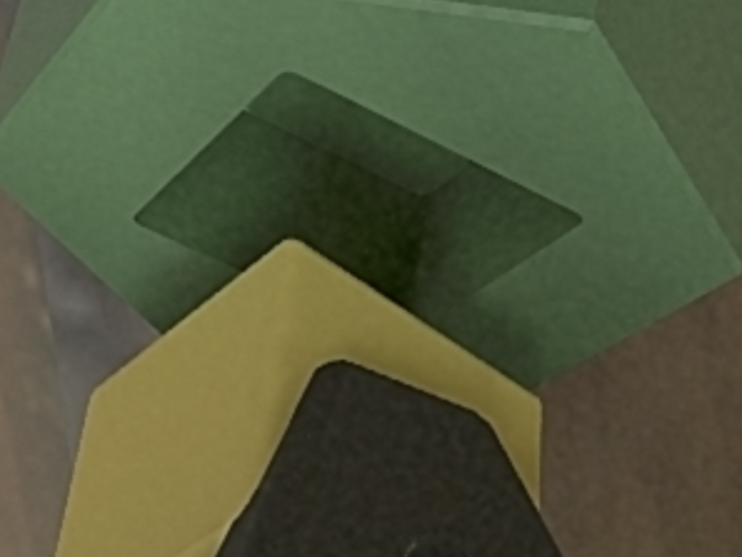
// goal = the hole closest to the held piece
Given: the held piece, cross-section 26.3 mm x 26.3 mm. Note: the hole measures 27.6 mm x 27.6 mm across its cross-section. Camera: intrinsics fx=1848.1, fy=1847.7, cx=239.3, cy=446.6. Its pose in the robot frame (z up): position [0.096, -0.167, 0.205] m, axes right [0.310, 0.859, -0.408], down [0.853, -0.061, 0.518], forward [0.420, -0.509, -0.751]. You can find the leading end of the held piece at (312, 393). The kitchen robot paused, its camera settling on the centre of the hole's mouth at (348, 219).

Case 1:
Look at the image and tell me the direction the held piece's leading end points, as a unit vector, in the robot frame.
[-0.37, -0.16, -0.91]
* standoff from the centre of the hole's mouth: 14 mm
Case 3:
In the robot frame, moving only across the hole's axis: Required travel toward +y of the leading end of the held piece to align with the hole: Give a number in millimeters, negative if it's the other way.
2
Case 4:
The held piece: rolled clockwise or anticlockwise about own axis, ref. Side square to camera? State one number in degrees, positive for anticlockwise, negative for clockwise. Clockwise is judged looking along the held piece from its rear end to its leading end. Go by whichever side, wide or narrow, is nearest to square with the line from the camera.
-36
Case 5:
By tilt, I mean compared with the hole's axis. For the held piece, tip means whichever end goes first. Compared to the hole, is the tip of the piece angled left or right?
Left.
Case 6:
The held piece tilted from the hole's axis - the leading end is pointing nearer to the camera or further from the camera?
further
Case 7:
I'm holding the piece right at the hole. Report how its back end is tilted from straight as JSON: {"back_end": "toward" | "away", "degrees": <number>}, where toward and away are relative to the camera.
{"back_end": "toward", "degrees": 12}
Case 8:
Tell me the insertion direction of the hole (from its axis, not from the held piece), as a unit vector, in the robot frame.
[-0.52, 0.00, -0.86]
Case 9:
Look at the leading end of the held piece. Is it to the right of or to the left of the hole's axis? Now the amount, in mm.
0 mm
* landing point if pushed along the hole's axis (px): (342, 245)
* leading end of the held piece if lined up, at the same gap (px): (319, 370)
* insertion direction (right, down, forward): [0.19, -0.88, 0.43]
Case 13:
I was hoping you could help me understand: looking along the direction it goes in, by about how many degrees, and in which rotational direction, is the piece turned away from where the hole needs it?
8° clockwise
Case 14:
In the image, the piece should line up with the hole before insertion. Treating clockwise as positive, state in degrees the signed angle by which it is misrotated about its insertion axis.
+8°
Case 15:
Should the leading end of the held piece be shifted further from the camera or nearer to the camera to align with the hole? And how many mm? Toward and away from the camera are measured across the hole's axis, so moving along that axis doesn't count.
nearer, 4 mm
